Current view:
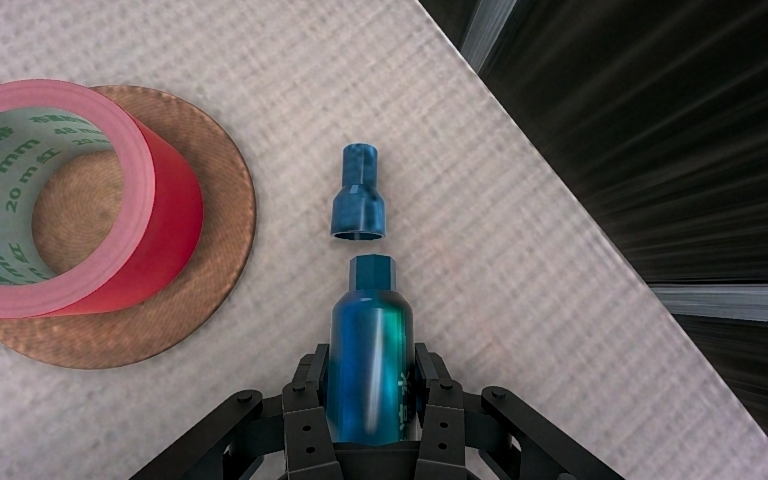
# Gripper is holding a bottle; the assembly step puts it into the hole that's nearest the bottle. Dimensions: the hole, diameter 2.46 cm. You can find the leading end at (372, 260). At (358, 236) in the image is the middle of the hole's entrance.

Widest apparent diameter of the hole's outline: 48 px
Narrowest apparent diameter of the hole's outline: 8 px
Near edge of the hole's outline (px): (357, 232)

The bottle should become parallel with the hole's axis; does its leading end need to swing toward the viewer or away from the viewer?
Toward
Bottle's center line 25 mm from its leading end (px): (372, 310)
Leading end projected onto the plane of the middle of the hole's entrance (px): (373, 236)
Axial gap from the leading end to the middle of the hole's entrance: 12.5 mm
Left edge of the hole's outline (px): (334, 235)
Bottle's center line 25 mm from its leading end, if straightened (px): (372, 310)
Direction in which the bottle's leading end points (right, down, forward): [0.00, -0.94, 0.34]
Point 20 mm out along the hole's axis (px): (357, 275)
